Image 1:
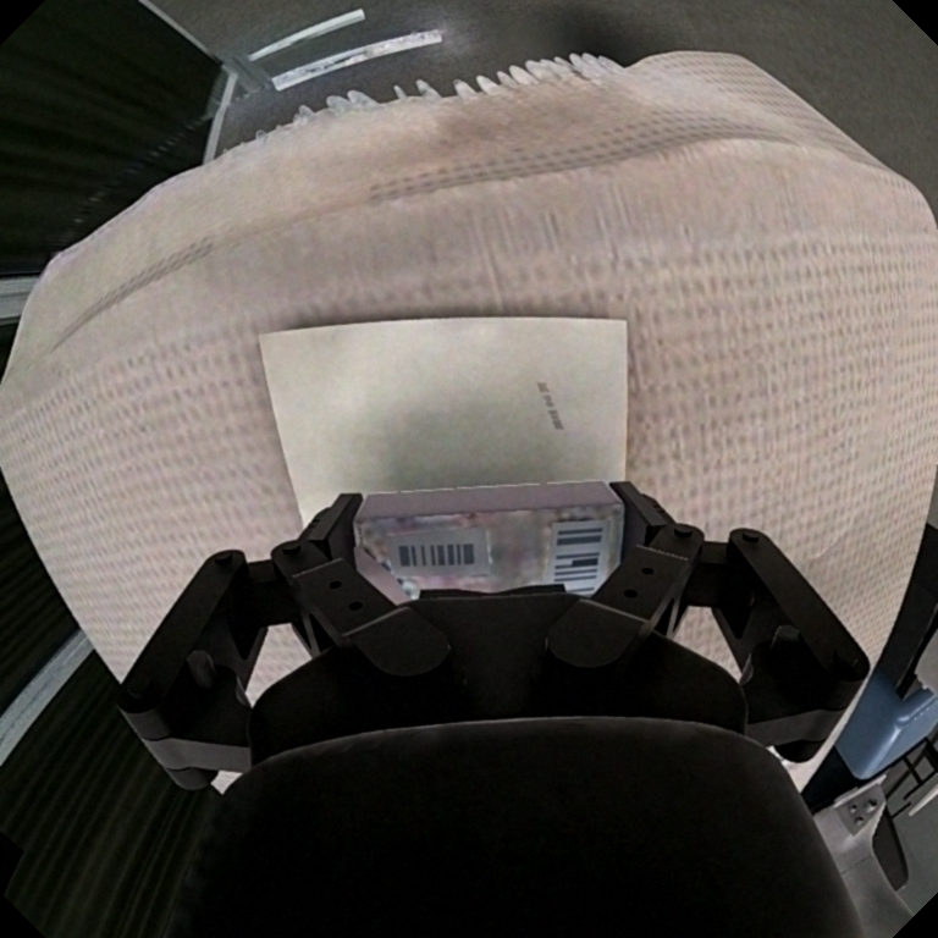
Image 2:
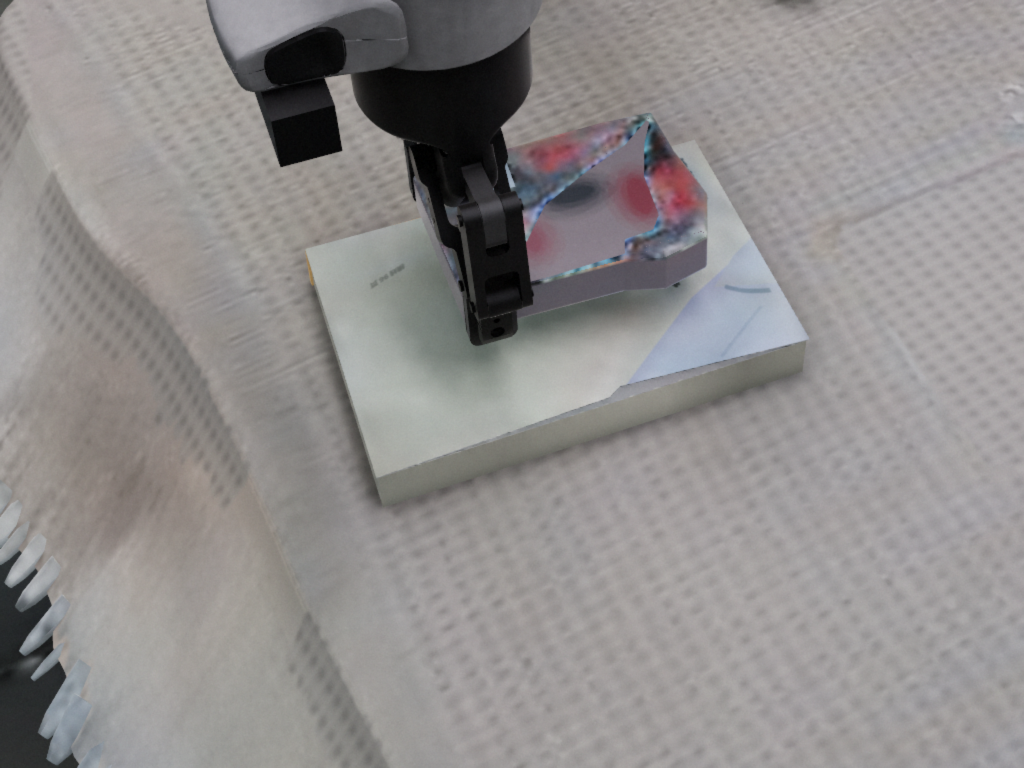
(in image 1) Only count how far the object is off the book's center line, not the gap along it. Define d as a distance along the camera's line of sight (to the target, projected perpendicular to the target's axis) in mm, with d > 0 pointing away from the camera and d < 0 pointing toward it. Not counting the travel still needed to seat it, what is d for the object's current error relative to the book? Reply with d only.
15

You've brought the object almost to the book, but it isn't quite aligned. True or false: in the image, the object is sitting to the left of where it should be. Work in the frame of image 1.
False

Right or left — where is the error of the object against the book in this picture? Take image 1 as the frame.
Right
